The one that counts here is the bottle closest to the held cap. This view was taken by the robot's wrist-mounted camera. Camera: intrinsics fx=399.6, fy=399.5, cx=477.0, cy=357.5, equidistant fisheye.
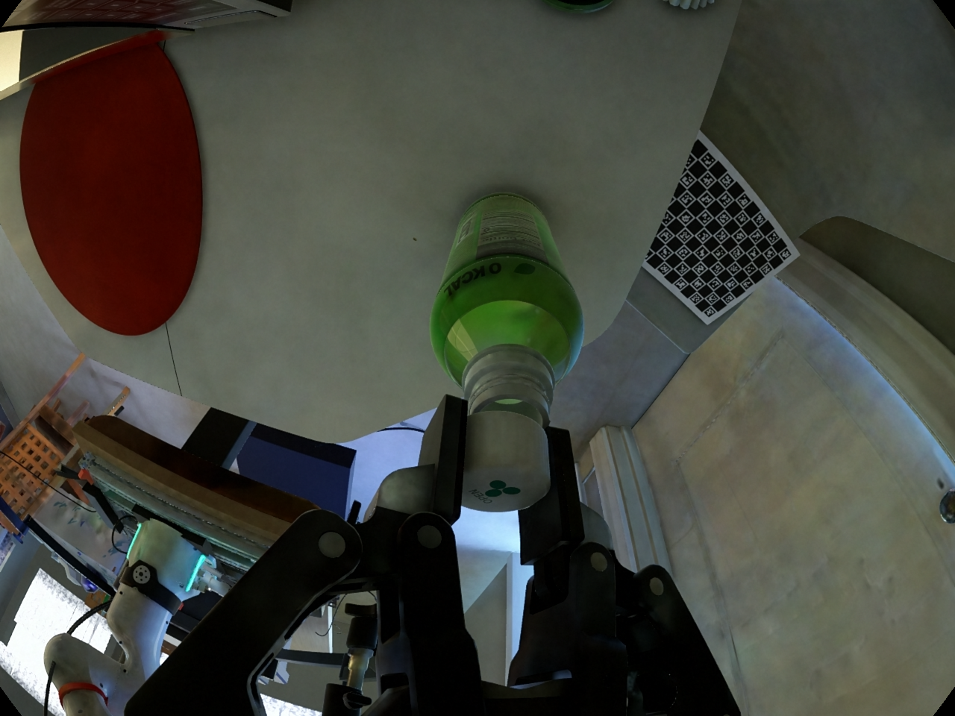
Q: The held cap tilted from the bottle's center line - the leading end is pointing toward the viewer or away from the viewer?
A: toward
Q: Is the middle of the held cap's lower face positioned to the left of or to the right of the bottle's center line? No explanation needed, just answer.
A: left
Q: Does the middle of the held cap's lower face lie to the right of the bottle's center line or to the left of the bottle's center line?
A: left
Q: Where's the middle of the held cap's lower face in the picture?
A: (496, 440)
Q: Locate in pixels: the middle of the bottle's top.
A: (509, 425)
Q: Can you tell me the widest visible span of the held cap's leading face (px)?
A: 101
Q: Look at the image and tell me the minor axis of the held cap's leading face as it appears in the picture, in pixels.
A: 57
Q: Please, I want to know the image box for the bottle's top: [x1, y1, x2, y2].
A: [469, 394, 549, 452]
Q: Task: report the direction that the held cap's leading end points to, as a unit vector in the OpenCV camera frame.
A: [0.04, -0.69, 0.72]
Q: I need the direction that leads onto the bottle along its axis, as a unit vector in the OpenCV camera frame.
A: [0.05, -0.56, 0.83]
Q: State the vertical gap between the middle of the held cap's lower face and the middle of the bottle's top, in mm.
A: 6.7
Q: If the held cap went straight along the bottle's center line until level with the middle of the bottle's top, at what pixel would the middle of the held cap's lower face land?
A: (496, 424)
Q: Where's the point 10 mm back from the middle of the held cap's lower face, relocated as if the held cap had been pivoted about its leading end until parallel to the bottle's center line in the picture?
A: (495, 465)
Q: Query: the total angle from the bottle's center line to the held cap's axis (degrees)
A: 10
